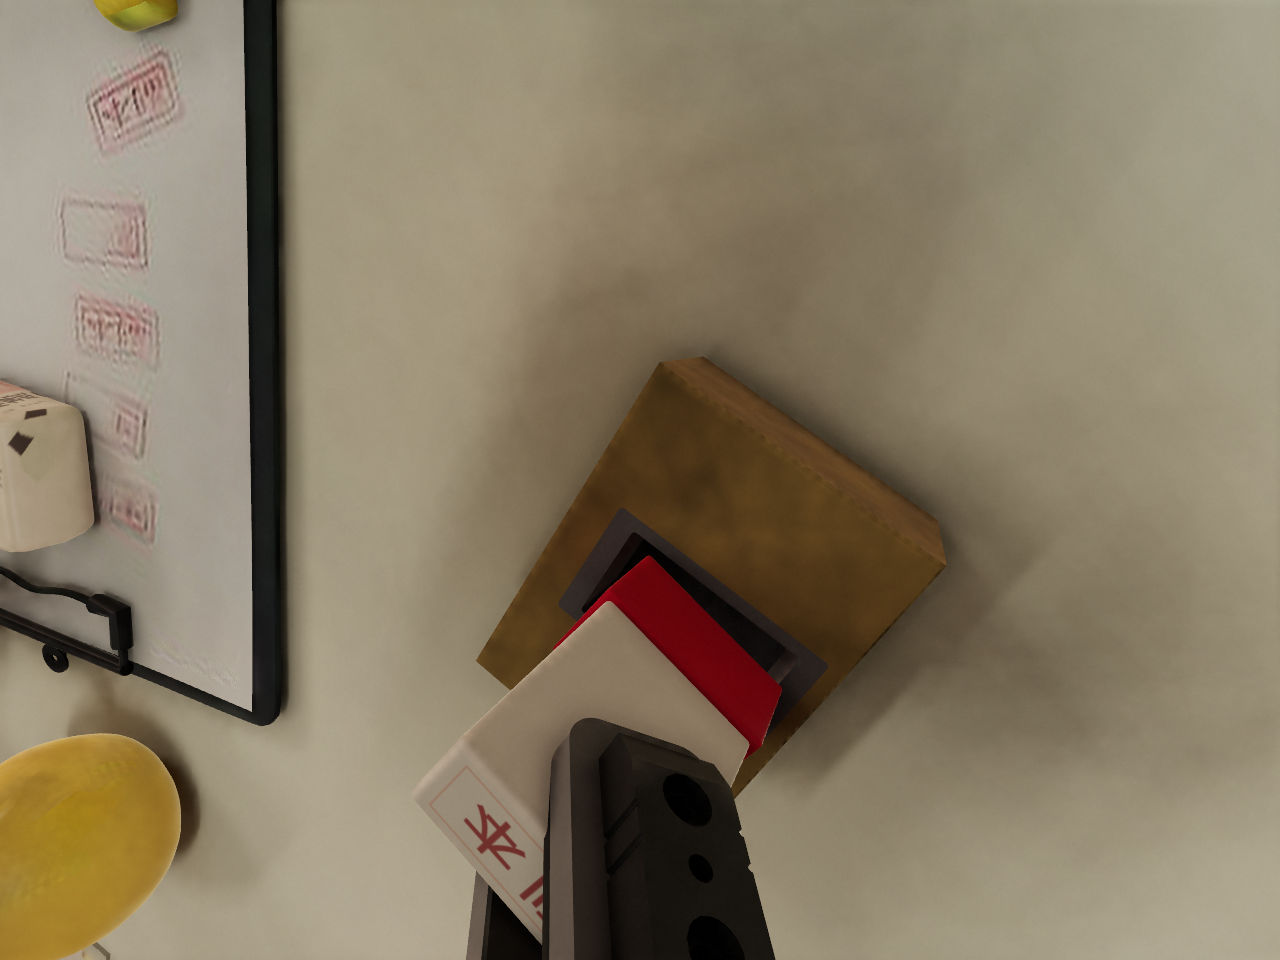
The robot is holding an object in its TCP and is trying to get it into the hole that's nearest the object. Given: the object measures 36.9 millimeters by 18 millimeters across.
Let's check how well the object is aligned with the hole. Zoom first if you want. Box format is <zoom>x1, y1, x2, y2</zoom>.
<zoom>410, 350, 970, 910</zoom>
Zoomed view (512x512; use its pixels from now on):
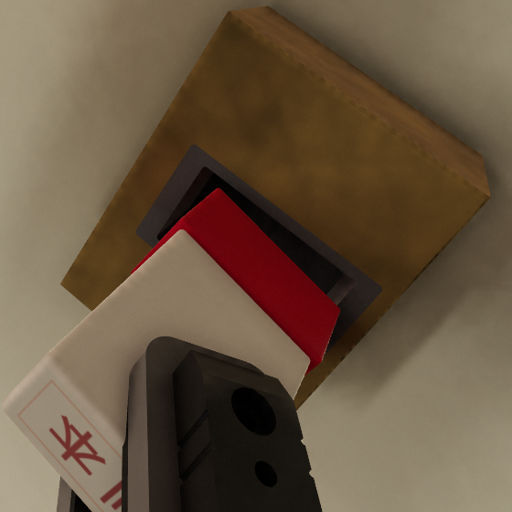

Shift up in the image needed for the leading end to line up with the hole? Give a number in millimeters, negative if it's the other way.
0.5

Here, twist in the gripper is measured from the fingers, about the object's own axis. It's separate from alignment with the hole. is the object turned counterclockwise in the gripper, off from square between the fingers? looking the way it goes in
no

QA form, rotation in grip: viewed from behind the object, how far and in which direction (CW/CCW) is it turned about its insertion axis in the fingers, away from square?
7° CW

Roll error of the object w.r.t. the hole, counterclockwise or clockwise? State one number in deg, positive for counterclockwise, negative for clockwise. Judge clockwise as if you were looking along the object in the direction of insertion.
-8

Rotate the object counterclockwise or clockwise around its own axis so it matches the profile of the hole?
Counterclockwise

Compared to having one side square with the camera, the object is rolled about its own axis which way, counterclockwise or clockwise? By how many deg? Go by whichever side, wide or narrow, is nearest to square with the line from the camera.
9° clockwise

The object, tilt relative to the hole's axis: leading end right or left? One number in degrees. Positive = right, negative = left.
1
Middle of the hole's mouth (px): [250, 258]
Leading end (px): [253, 271]
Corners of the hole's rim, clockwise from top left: [204, 165], [356, 282], [297, 351], [155, 237]
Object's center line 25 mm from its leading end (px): [212, 327]
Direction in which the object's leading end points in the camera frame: [0.36, -0.20, 0.91]
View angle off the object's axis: 31°
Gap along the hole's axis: 4.8 mm
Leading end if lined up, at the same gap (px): [244, 267]
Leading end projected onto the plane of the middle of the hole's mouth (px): [259, 262]
